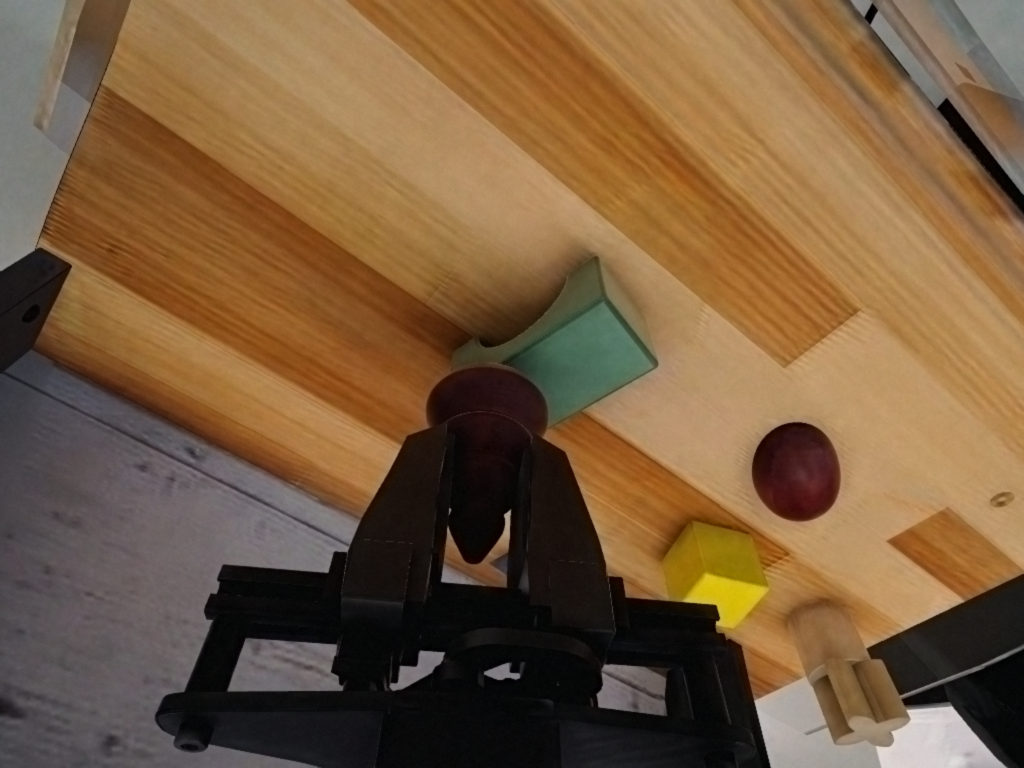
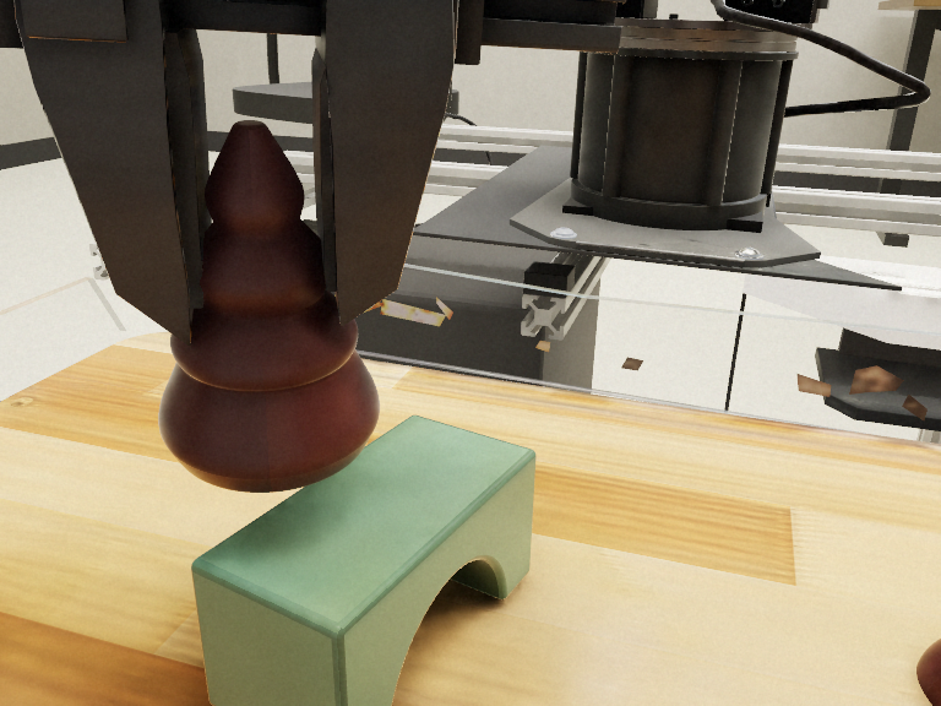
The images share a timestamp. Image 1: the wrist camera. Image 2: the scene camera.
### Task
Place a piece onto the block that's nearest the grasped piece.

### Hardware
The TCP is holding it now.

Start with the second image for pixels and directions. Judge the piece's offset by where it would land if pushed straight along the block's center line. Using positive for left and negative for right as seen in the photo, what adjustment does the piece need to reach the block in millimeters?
-18 mm
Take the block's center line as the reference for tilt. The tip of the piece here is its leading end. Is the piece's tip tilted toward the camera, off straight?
No.
